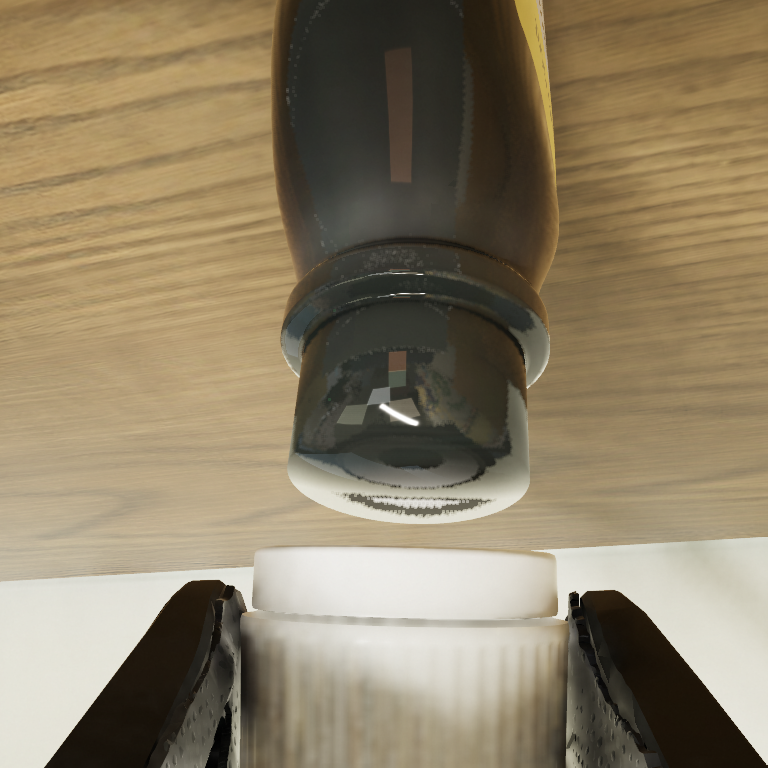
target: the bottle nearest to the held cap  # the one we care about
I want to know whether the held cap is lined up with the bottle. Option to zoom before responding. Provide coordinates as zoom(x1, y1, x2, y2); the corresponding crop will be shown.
zoom(150, 298, 620, 768)
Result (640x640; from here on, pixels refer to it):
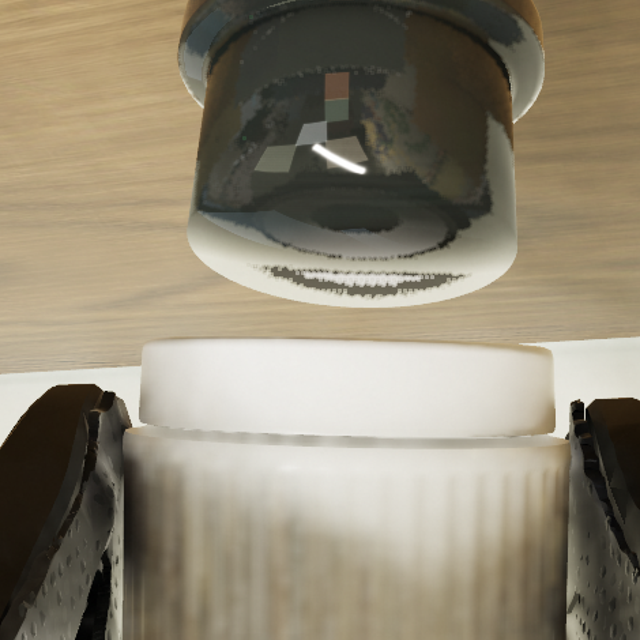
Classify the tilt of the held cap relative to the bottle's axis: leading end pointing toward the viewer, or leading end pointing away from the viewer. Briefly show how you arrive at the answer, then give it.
If it were straight, the held cap would be seen about 71° from end-on
It's seen about 88° from end-on
Its back end leans 88 - 71 = 17° away from the viewer, so its leading end points toward the viewer
=> Toward
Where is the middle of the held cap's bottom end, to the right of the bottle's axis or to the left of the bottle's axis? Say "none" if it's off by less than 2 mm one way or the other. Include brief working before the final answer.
Leading end at (347, 344), bottle at (350, 248)
Gap along the axis ≈ 6.6 mm
Pushed straight on, it lands at (351, 258)
Its miss has a component of 1.1 px to the right
Scale that way ≈ 13.51 px/mm
Offset = 1.1 / 13.51 = 0.1 mm
=> none
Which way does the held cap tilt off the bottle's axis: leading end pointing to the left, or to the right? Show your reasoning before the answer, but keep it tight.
Leading end at (347, 344)
10 mm back along its center line: (344, 491)
If it were straight, that would be at (340, 488)
The difference has a component of 5.0 px to the right
At about 14.69 px/mm, that's 5.0 / 14.69 = 0.3 mm
Its back end leans asin(0.3 / 10) = 2° that way, so its leading end points to the left
=> Left
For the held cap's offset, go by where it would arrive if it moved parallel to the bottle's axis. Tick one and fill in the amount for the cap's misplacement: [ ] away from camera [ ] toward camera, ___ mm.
Away from camera, 1.8 mm
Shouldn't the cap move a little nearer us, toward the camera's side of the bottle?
Yes
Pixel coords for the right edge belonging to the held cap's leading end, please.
(550, 348)
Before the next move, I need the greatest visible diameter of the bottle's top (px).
334
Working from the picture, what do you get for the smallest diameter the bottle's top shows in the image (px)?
134
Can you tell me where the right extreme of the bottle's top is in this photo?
(517, 257)
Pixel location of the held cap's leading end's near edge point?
(350, 336)
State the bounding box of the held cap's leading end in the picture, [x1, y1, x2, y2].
[144, 334, 553, 350]
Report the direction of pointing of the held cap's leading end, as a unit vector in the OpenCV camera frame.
[0.02, -0.97, 0.24]
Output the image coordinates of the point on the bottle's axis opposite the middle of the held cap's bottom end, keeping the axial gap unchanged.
(346, 335)
